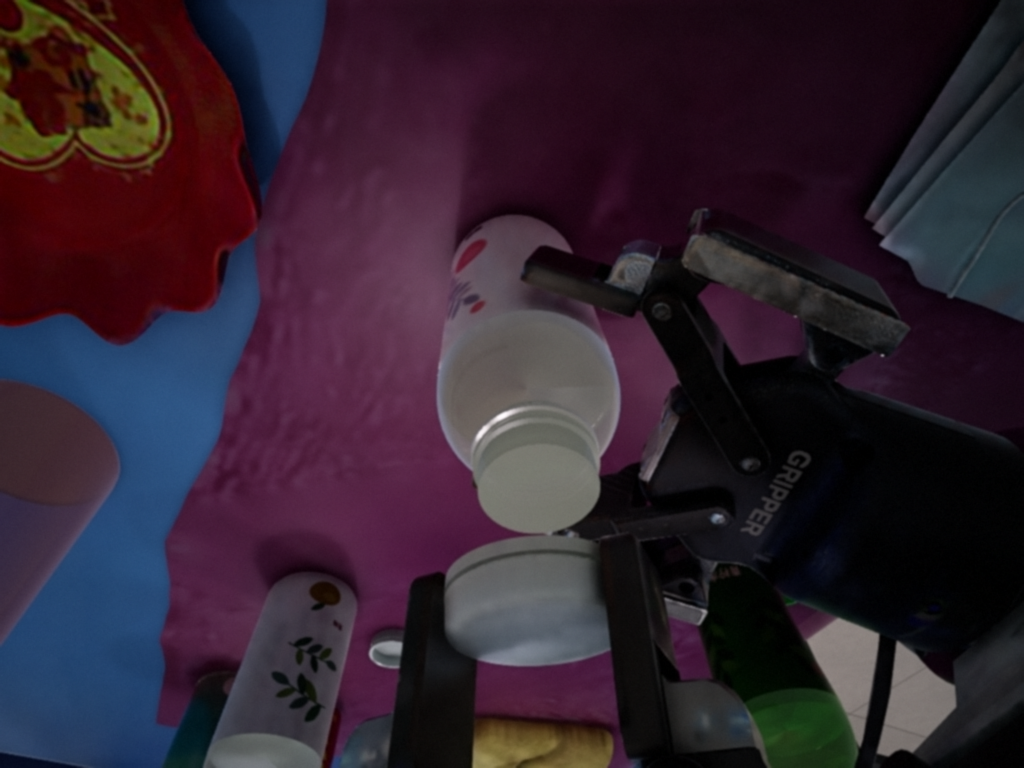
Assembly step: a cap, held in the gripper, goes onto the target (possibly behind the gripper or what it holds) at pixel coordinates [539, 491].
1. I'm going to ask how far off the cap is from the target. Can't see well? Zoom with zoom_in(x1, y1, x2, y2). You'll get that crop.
zoom_in(290, 280, 690, 680)
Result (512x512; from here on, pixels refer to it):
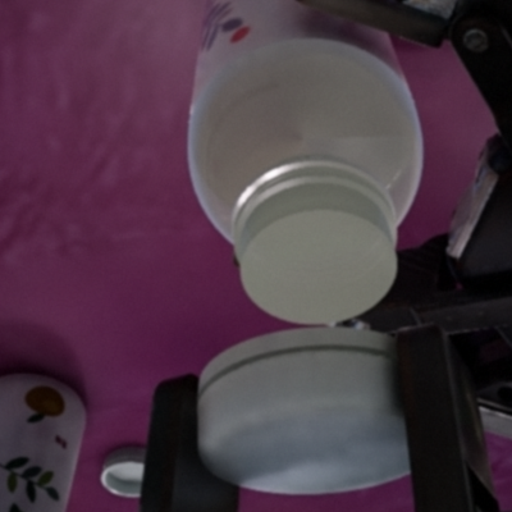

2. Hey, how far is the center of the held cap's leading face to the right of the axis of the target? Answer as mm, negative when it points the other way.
-2.7

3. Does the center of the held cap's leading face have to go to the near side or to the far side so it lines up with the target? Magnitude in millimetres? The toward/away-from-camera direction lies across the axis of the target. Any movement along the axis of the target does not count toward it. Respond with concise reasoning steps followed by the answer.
Leading end at (314, 383), target at (318, 270)
Gap along the axis ≈ 38.9 mm
Pushed straight on, it lands at (303, 231)
Its miss has a component of 40.5 px to the near side
Scale that way ≈ 3.38 px/mm
Offset = 40.5 / 3.38 = 12.0 mm
Answer: 12.0 mm to the far side

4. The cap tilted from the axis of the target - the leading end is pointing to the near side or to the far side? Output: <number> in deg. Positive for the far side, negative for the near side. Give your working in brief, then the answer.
Leading end at (314, 383)
10 mm back along its center line: (319, 443)
If it were straight, that would be at (318, 436)
The difference has a component of 8.4 px to the far side
At about 3.74 px/mm, that's 8.4 / 3.74 = 2.2 mm
Its tail end leans asin(2.2 / 10) = 13° that way, so its leading end points to the near side
Answer: -13

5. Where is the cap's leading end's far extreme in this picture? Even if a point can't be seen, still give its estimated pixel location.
(319, 428)

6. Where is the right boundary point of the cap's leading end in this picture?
(430, 375)

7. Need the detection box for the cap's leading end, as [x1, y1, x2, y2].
[198, 326, 430, 429]

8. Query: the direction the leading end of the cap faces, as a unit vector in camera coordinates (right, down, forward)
[-0.04, -0.73, 0.69]

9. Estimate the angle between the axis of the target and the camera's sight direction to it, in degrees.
45

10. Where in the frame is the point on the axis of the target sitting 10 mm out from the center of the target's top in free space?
(322, 304)

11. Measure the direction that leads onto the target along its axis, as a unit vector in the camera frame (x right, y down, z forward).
[-0.03, -0.56, 0.83]

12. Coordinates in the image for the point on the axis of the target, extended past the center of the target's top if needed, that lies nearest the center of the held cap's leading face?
(333, 425)
